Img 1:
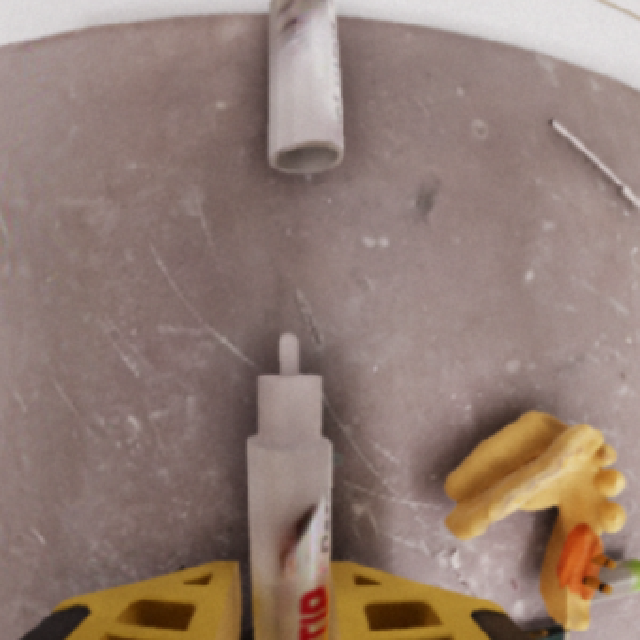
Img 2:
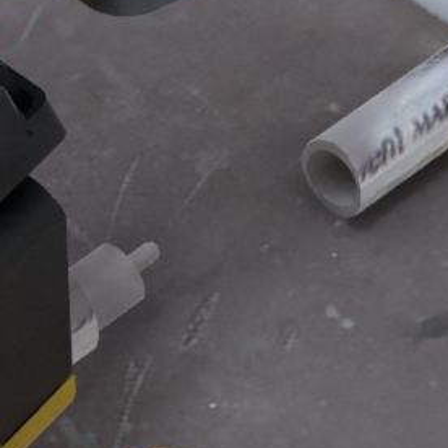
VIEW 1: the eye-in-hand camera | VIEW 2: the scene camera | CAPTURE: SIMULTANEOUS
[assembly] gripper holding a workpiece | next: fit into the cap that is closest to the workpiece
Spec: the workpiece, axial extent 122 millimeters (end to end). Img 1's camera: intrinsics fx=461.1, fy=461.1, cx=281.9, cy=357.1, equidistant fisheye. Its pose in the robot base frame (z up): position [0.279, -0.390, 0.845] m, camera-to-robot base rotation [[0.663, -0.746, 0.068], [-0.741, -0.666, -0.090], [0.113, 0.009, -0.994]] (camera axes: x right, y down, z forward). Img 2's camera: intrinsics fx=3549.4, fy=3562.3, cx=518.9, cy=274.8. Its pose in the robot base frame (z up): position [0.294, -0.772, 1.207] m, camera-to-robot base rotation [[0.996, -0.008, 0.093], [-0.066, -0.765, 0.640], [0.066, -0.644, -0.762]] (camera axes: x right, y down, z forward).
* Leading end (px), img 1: (288, 332)
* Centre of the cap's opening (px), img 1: (306, 158)
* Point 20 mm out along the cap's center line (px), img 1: (307, 254)
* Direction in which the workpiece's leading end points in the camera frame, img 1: [-0.01, -1.00, -0.03]
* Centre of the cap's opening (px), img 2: (331, 177)
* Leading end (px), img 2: (156, 246)
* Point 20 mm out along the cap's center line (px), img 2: (244, 239)
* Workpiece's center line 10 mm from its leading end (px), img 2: (110, 279)
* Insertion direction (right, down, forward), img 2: [0.70, -0.52, 0.49]
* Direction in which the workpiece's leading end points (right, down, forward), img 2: [0.69, -0.54, 0.49]
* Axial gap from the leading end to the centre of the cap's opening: 3.53 cm
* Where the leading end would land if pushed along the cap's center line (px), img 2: (314, 136)
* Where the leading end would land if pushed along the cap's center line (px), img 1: (288, 143)

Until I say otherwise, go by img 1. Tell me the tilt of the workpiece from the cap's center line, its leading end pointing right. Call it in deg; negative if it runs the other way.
-1

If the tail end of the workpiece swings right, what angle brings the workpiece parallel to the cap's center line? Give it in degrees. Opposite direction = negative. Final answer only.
-1

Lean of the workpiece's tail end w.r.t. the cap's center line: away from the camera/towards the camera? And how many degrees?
1° away

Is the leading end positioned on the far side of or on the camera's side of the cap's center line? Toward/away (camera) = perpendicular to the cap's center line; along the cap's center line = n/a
Camera's side

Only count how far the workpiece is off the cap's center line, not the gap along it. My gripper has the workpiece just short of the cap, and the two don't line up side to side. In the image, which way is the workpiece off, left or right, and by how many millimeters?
Left, 3.3 mm

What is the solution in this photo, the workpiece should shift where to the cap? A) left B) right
B
